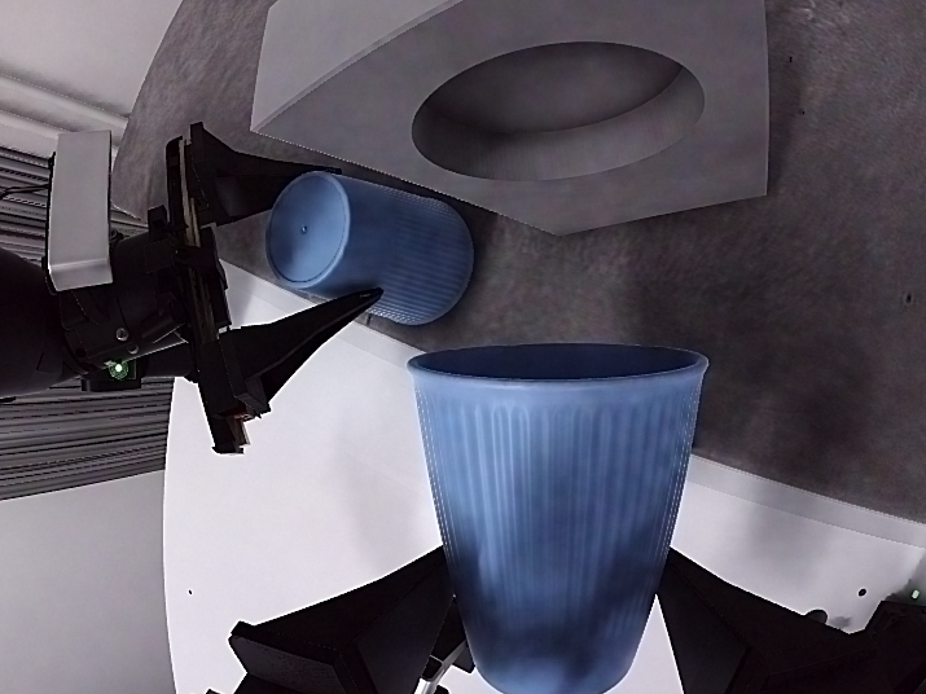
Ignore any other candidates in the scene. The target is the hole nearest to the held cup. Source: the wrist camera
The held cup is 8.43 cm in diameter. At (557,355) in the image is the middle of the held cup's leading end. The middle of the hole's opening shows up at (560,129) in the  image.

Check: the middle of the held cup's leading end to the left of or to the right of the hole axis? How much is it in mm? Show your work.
Leading end at (557,355), hole at (560,129)
Gap along the axis ≈ 65.2 mm
Pushed straight in, it lands at (532,141)
Its miss has a component of 29.6 px left
Scale that way ≈ 3.32 px/mm
Offset = 29.6 / 3.32 = 8.9 mm
Answer: left, 8.9 mm
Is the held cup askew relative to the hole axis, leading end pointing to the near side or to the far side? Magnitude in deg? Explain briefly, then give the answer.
Leading end at (557,355)
50 mm back along its center line: (557,516)
If it were straight, that would be at (573,521)
The difference has a component of 5.1 px to the far side
At about 1.21 px/mm, that's 5.1 / 1.21 = 4.2 mm
Its rear end leans asin(4.2 / 50) = 5° that way, so its leading end points to the near side
Answer: near side, 5°
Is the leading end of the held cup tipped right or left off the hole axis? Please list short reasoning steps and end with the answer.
Leading end at (557,355)
50 mm back along its center line: (557,516)
If it were straight, that would be at (573,521)
The difference has a component of 16.7 px left
At about 3.34 px/mm, that's 16.7 / 3.34 = 5.0 mm
Its rear end leans asin(5.0 / 50) = 6° that way, so its leading end points right
Answer: right
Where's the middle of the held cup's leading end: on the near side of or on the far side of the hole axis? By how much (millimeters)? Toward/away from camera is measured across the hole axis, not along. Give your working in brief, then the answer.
Leading end at (557,355), hole at (560,129)
Gap along the axis ≈ 65.2 mm
Pushed straight in, it lands at (532,141)
Its miss has a component of 8.2 px to the far side
Scale that way ≈ 1.4 px/mm
Offset = 8.2 / 1.4 = 5.9 mm
Answer: far side, 5.9 mm
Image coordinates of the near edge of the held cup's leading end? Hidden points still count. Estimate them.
(550,381)
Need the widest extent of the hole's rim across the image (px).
294 px
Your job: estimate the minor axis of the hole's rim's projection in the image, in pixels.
133 px
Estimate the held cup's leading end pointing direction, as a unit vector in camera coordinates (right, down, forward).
[-0.02, -1.00, 0.00]
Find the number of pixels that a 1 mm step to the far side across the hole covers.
1.5
